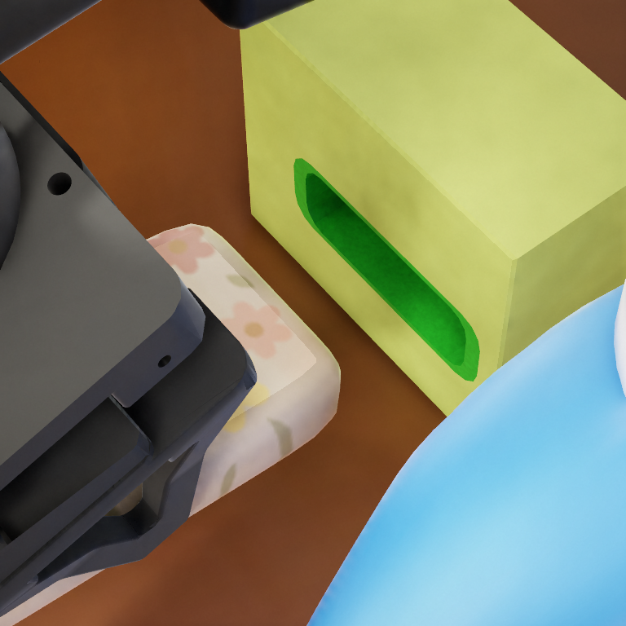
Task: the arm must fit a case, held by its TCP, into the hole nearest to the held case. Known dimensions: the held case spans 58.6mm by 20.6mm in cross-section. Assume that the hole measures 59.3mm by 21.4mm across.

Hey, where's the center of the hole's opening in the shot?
[382, 268]

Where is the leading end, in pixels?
[275, 310]

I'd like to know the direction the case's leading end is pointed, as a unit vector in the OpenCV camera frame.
[0.78, -0.45, 0.45]

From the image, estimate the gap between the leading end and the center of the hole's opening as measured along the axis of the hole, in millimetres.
33.4 mm

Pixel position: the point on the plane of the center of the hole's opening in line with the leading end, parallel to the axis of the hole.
[391, 234]

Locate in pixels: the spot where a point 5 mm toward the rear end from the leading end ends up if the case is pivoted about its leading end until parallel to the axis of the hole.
[257, 321]

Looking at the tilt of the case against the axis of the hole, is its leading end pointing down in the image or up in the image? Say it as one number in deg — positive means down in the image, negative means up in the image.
3

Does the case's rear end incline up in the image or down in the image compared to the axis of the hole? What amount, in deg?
Up, 3°

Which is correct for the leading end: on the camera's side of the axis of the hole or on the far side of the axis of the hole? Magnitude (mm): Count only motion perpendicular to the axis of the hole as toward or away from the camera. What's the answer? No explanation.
Camera's side, 15.2 mm

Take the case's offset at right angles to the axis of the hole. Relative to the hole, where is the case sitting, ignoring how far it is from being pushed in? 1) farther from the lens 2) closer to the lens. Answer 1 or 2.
2

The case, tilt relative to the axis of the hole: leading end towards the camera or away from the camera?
Away

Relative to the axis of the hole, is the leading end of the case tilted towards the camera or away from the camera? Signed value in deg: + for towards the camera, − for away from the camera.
-7

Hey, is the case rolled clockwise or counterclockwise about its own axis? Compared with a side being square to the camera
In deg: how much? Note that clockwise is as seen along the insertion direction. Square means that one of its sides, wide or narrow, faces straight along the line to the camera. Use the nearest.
Counterclockwise, 31°
